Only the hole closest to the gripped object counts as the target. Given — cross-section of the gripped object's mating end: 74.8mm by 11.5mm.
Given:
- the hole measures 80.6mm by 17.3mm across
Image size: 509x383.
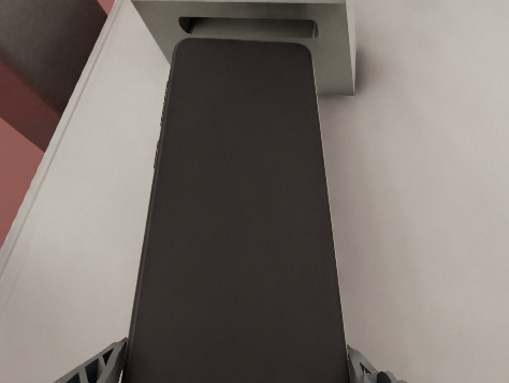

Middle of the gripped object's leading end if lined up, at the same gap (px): x=242, y=43
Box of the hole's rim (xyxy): [175, 16, 319, 38]
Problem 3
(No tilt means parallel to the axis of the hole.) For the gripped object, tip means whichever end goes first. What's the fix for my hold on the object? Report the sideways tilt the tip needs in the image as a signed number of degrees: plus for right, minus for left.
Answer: 9°
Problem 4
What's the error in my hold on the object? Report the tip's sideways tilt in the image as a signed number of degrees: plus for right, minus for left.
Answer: -9°
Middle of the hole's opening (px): x=246, y=27
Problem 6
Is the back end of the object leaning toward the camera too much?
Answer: Yes
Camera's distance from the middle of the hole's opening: 27.0 cm
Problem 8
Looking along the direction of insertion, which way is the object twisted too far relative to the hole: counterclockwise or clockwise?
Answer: clockwise
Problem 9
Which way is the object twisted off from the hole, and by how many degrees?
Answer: Clockwise, 15°
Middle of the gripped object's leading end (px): x=242, y=43
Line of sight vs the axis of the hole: 56 degrees
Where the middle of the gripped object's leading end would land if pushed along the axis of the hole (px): x=246, y=27
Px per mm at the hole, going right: 1.8
